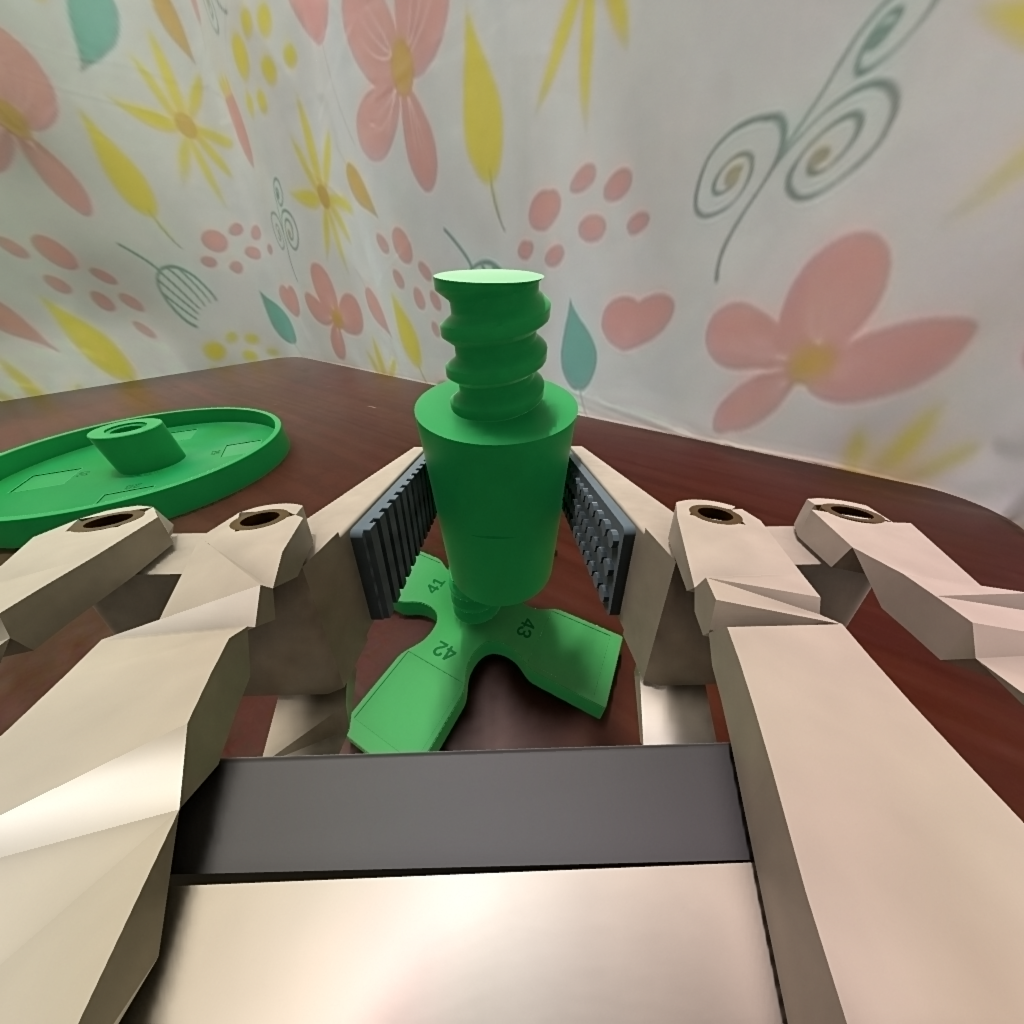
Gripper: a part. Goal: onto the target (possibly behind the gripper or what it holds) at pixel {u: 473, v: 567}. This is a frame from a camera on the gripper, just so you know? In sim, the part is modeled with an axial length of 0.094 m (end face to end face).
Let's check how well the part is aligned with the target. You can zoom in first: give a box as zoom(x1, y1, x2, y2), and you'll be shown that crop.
zoom(380, 340, 660, 620)
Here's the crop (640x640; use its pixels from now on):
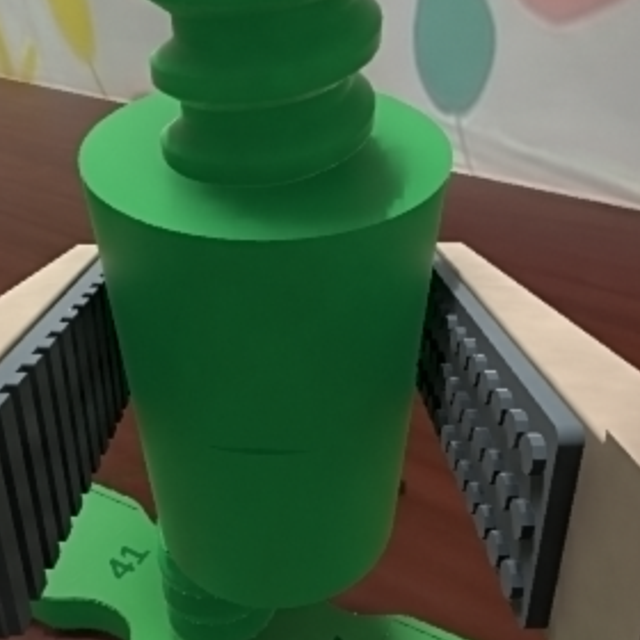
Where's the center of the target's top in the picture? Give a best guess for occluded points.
(213, 520)
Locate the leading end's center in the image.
(277, 502)
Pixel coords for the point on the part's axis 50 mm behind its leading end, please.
(270, 268)
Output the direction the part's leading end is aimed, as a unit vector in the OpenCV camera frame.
[-0.01, 0.72, 0.69]
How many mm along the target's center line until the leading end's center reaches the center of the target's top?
7.1 mm
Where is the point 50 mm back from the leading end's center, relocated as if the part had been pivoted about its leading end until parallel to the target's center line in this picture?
(272, 247)
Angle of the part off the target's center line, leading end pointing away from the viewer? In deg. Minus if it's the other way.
6
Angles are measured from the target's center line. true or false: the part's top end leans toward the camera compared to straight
true
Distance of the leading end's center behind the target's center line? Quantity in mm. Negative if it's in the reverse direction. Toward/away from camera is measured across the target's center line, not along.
-3.4
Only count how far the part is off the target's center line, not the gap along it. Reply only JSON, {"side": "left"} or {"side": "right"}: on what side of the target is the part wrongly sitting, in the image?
{"side": "right"}
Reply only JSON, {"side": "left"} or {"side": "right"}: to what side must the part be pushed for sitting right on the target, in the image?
{"side": "left"}
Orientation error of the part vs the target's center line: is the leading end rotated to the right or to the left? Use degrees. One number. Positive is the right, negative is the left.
1
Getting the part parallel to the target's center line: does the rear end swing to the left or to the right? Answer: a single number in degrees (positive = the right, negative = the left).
1
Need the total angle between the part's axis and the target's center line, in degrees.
6°
